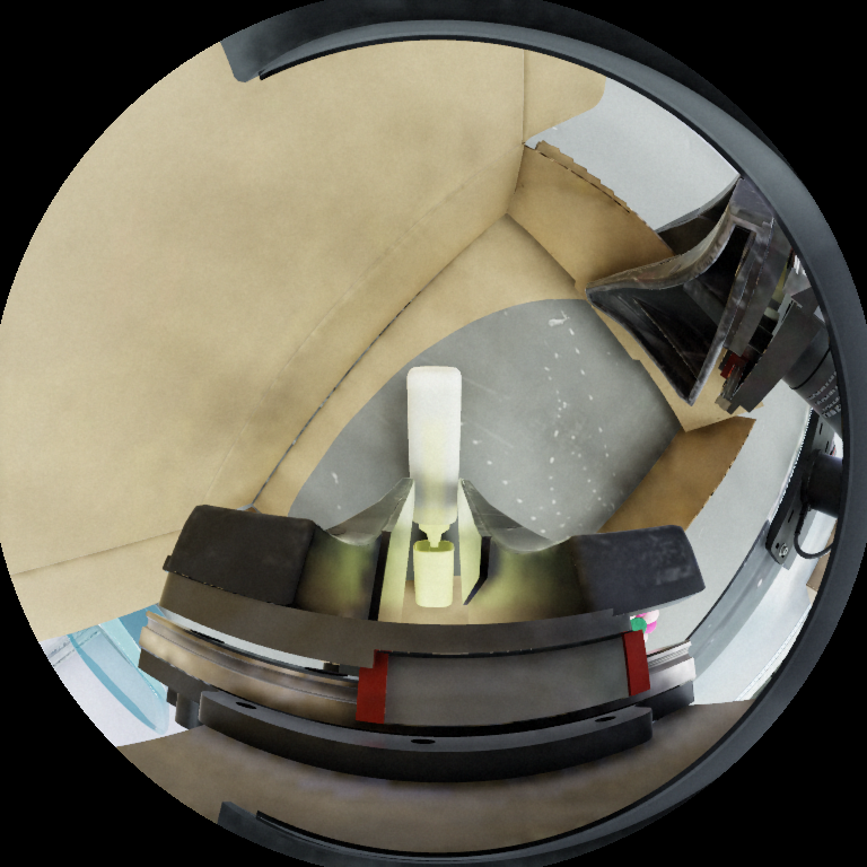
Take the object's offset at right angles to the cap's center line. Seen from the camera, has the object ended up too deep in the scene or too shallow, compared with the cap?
Too shallow
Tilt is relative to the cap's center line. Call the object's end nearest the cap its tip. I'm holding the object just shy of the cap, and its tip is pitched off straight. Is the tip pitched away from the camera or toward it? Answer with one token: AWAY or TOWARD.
AWAY
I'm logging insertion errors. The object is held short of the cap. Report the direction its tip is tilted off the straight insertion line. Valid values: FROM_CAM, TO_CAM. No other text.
FROM_CAM
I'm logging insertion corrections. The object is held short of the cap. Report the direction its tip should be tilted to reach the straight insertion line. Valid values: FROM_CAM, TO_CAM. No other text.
TO_CAM
